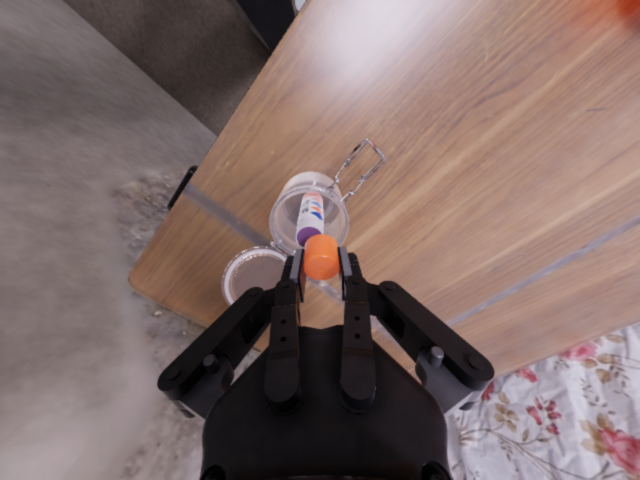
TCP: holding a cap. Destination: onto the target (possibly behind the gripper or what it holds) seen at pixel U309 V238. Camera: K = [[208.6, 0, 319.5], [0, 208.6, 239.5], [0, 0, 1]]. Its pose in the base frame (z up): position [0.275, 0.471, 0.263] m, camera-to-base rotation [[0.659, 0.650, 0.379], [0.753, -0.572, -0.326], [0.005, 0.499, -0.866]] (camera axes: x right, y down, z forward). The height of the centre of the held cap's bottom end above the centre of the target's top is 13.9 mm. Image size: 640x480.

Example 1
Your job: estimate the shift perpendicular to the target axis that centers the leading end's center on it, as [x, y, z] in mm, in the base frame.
[-7.0, -7.4, 0.0]
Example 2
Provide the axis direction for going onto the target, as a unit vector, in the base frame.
[0.00, 0.00, -1.00]
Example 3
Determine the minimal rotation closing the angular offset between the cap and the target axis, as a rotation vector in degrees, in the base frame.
[-6, -7, 0]
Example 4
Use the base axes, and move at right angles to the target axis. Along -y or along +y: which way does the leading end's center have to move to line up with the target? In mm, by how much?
7 mm -y
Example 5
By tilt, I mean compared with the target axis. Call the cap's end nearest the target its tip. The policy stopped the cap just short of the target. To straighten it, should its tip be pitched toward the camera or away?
Its tip should be pitched away from the camera.
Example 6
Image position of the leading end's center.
(321, 247)
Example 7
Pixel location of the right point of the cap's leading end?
(337, 247)
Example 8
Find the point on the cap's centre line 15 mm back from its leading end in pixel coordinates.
(321, 259)
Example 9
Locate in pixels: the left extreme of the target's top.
(295, 238)
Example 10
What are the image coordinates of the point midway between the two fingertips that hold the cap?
(321, 262)
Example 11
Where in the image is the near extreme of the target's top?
(309, 225)
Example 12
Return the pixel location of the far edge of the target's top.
(309, 250)
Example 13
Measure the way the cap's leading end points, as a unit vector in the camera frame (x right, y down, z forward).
[-0.01, -0.62, 0.78]
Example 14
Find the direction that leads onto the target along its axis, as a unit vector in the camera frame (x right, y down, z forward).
[-0.01, -0.50, 0.87]
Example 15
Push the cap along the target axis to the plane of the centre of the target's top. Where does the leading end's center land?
(321, 238)
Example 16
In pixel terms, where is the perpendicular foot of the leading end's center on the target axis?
(308, 246)
